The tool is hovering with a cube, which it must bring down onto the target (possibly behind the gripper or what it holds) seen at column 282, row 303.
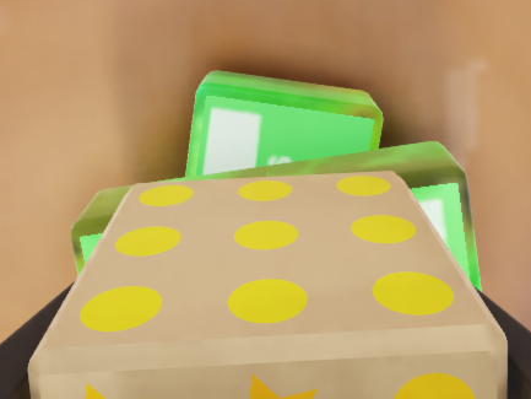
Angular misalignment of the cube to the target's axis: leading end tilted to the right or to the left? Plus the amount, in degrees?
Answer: left, 1°
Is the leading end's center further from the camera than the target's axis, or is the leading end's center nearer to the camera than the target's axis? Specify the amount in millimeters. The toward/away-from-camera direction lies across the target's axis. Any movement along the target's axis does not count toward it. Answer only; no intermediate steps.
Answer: nearer, 3.5 mm
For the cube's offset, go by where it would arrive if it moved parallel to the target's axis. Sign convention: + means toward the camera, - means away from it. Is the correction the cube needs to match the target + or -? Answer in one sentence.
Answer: The correction is -.
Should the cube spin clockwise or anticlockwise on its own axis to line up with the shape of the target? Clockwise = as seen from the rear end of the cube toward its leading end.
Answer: anticlockwise
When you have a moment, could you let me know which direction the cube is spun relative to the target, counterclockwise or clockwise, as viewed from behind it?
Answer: Clockwise
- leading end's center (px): (270, 301)
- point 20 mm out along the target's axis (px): (285, 366)
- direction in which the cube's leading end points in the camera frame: [-0.02, -0.14, 0.99]
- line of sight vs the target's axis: 31°
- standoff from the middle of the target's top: 4.9 mm
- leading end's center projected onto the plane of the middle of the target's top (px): (270, 288)
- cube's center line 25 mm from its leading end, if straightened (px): (270, 387)
